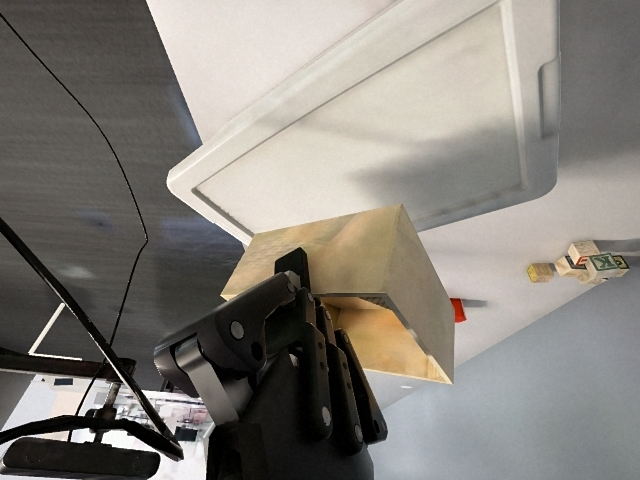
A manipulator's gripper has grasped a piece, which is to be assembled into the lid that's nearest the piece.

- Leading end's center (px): (354, 271)
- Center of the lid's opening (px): (347, 187)
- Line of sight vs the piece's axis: 59 degrees
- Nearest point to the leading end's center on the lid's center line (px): (345, 256)
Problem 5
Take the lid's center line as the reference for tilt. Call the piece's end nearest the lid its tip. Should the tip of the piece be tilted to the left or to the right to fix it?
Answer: The tip should be tilted to the left.
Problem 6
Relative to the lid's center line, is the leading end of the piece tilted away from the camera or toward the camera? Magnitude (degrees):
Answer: 1 degree away
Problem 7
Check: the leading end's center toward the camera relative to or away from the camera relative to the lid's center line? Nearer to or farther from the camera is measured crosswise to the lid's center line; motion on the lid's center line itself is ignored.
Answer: Away
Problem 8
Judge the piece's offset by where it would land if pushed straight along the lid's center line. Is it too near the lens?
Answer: No
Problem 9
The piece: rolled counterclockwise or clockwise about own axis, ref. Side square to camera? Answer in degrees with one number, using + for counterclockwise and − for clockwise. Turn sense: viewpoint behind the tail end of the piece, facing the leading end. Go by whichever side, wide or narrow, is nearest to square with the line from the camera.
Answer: +35
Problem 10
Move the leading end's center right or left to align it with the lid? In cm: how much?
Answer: 0.81 cm left
